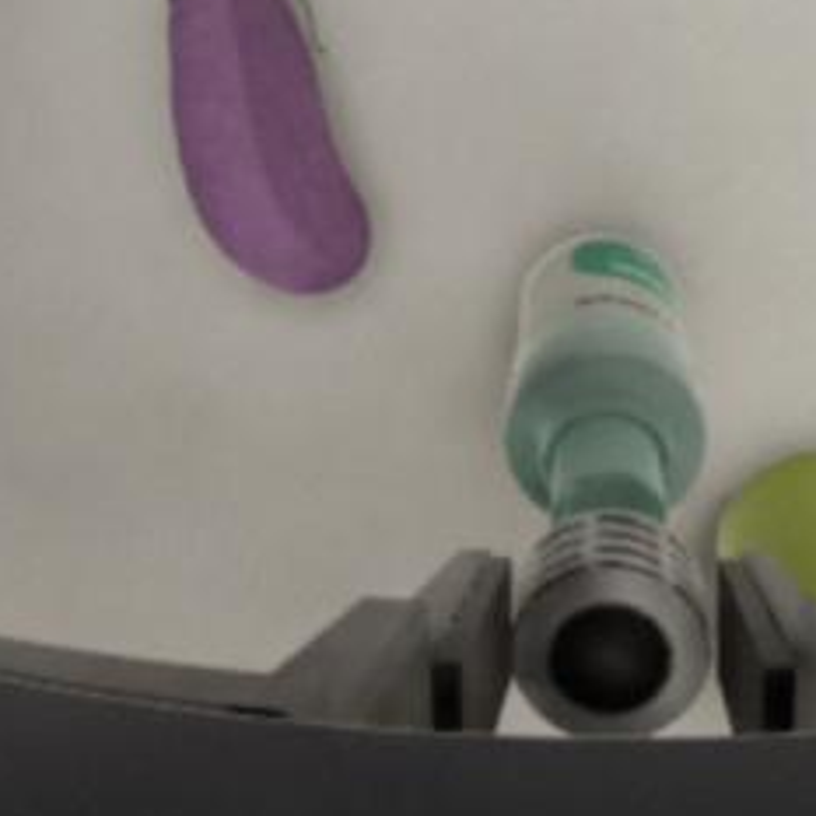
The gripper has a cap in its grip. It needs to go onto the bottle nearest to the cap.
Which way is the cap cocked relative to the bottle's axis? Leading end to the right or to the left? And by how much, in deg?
Right, 1 degree
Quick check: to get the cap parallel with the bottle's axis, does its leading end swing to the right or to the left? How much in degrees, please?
Left, 1 degree
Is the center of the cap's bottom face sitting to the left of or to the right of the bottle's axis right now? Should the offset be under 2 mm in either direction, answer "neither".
neither
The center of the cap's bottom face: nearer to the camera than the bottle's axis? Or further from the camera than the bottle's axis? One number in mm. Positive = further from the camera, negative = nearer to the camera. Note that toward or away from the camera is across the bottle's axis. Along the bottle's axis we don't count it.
-4.8
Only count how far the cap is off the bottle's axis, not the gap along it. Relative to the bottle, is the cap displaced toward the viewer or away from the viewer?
Toward the viewer
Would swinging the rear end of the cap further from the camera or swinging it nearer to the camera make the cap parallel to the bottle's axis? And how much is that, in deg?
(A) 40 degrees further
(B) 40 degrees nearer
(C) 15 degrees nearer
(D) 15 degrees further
D
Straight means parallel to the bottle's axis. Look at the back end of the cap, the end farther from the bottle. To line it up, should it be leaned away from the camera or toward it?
Away
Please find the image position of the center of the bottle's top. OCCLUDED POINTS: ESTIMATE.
(608, 521)
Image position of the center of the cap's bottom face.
(610, 597)
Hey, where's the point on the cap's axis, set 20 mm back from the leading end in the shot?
(610, 650)
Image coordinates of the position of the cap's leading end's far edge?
(613, 680)
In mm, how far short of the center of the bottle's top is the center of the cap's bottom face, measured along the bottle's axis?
29.7 mm
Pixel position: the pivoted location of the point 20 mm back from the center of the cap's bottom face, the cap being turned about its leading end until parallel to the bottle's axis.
(613, 682)
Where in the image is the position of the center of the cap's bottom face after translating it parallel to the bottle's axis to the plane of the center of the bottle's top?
(606, 497)
